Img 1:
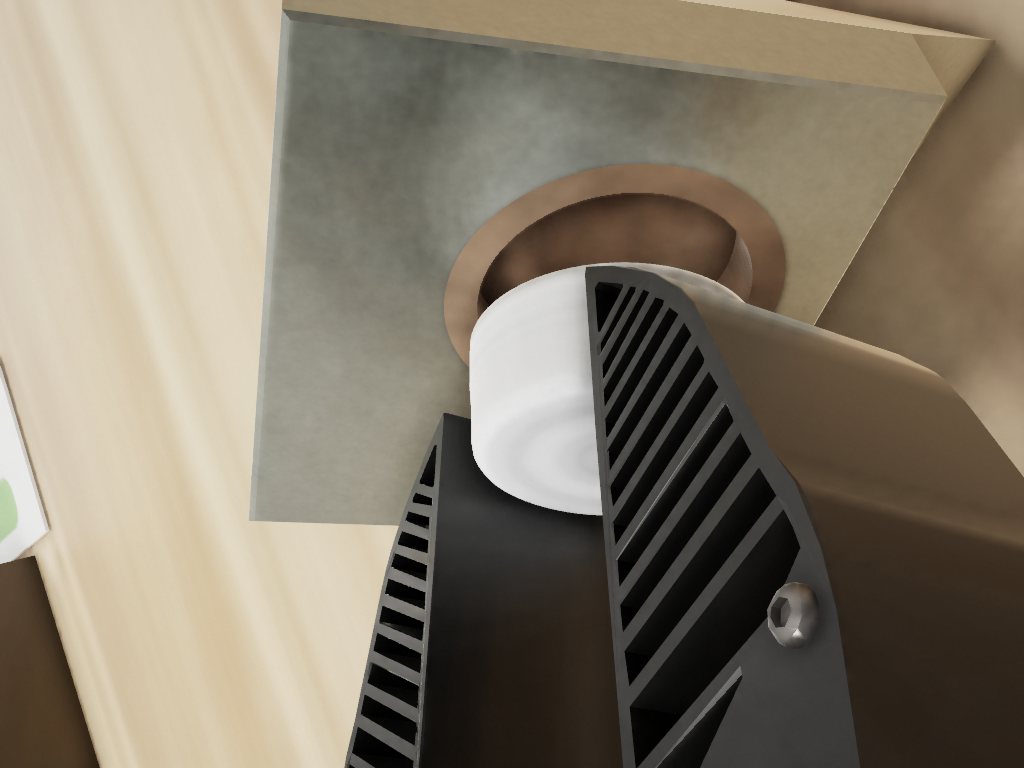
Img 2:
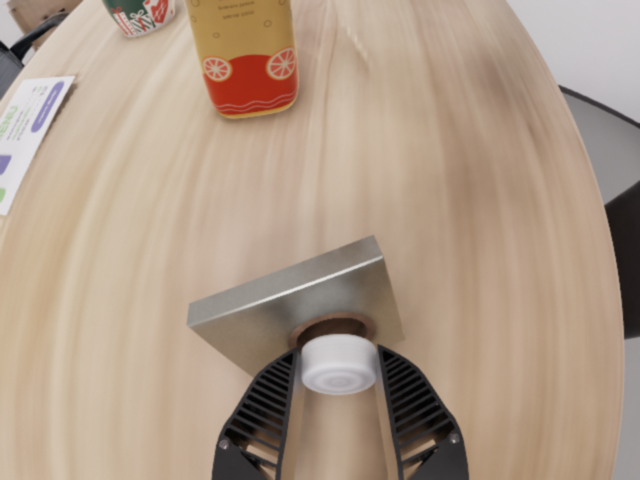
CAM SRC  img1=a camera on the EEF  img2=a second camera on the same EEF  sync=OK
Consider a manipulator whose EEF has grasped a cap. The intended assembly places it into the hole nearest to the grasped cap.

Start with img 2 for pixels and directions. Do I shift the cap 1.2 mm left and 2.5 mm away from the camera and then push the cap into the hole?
Not yet. Tilt the cap's rear end 11 deg right and 2 deg away from the camera, pivoting on its leading end. Then make that move, and push it straight in.
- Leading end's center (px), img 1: [613, 348]
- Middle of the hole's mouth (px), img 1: [615, 300]
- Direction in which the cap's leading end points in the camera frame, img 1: [0.01, -0.86, 0.52]
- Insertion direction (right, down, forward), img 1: [-0.10, -0.76, 0.64]
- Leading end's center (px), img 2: [338, 353]
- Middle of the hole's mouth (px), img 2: [332, 338]
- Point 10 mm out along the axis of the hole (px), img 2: [336, 358]
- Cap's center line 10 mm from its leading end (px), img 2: [338, 374]
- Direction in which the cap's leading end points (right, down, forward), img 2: [0.02, -0.64, 0.77]
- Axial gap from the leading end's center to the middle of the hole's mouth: 9.2 mm
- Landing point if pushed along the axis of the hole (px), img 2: [334, 335]
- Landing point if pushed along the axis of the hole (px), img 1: [600, 288]
